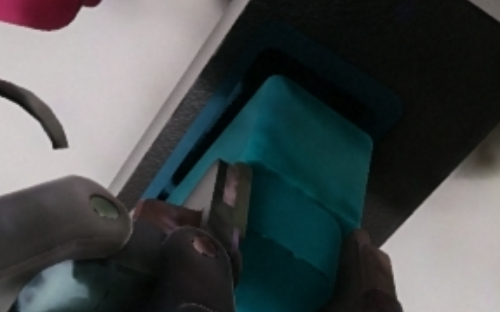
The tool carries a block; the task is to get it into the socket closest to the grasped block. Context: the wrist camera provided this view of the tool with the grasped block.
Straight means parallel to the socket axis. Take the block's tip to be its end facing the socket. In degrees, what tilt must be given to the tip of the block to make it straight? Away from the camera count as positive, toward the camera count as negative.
+3°

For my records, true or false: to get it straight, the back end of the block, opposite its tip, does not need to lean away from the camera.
True

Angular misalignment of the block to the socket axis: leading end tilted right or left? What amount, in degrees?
Right, 3 degrees

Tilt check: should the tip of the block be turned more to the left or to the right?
left

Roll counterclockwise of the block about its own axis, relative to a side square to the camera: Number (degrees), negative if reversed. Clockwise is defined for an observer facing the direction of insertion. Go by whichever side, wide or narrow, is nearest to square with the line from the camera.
-22

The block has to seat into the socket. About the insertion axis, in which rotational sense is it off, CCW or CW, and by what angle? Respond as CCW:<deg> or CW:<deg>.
CW:3

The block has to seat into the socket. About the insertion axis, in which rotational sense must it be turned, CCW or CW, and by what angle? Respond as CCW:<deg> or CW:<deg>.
CCW:3

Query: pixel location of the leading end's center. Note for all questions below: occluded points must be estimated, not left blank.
[255, 184]

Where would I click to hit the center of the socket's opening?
[255, 170]

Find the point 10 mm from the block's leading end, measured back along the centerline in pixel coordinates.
[249, 206]

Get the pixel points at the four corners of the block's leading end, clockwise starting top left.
[275, 68], [379, 141], [239, 281], [146, 222]

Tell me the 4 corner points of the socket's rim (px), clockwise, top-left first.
[267, 41], [383, 115], [245, 277], [141, 218]

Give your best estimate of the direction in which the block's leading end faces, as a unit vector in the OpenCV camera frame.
[0.17, -0.60, 0.78]

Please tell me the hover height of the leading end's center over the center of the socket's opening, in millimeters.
7.0 mm

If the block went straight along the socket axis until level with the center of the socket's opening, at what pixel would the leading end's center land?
[258, 170]

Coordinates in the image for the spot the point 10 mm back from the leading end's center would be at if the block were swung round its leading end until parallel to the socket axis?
[251, 205]
